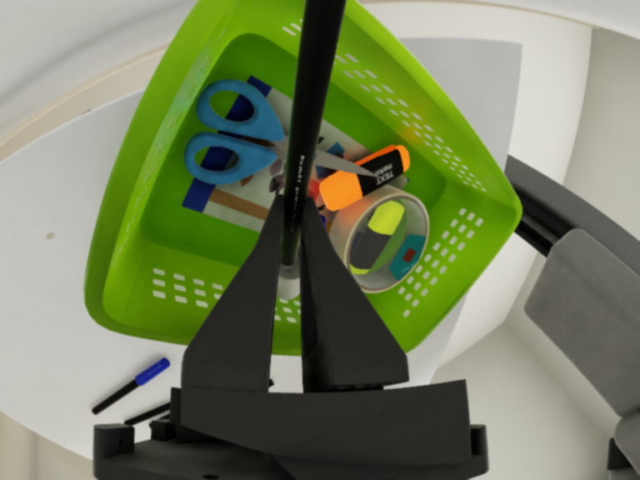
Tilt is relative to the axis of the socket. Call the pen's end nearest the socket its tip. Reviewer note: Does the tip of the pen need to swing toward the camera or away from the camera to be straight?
The tip needs to swing 5° away from the camera.

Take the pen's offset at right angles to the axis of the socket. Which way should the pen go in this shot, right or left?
It should go right.

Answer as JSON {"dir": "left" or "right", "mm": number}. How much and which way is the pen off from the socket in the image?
{"dir": "left", "mm": 2}
